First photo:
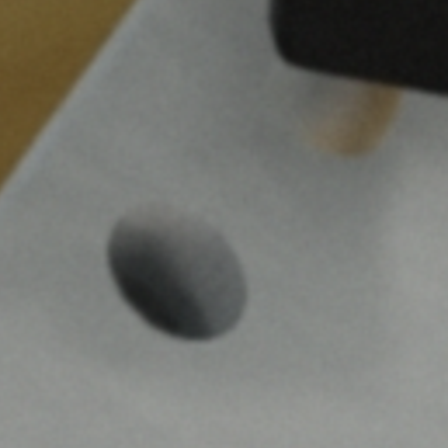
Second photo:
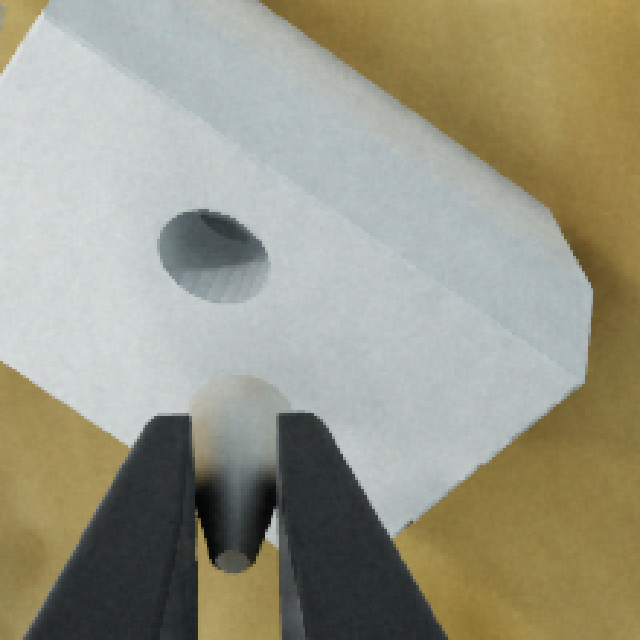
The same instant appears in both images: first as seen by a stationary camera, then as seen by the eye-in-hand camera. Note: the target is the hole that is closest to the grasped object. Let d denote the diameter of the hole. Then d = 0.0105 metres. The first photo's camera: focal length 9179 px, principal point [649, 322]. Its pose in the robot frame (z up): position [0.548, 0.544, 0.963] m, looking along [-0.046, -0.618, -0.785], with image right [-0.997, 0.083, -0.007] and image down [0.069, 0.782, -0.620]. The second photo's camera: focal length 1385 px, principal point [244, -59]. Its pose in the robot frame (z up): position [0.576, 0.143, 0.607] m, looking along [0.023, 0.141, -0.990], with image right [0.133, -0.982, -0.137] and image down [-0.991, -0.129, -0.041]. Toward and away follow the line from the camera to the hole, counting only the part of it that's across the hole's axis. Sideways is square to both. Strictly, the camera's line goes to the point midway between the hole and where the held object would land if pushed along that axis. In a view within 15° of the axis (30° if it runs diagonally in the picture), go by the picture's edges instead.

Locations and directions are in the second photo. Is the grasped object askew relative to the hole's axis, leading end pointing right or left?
left
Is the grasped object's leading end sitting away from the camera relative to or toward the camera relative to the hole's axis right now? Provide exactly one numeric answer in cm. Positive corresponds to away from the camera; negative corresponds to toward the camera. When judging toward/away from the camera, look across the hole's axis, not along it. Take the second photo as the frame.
0.24
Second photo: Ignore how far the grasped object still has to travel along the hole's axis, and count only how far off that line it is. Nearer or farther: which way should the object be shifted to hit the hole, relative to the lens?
Nearer
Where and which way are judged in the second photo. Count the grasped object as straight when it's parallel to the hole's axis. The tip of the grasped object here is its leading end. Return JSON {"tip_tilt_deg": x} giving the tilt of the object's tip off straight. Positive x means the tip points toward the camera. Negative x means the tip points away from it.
{"tip_tilt_deg": -8}
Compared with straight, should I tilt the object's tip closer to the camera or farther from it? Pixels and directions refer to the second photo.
Closer to the camera.
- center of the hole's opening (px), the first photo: [177, 272]
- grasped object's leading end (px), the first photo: [324, 109]
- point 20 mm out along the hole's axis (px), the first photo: [322, 120]
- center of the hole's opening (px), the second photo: [213, 258]
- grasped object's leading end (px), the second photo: [239, 417]
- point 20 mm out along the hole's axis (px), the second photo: [136, 426]
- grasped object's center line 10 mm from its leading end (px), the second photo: [234, 513]
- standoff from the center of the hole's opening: 1.31 cm
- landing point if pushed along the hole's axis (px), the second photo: [280, 308]
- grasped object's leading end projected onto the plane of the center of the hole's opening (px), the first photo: [230, 208]
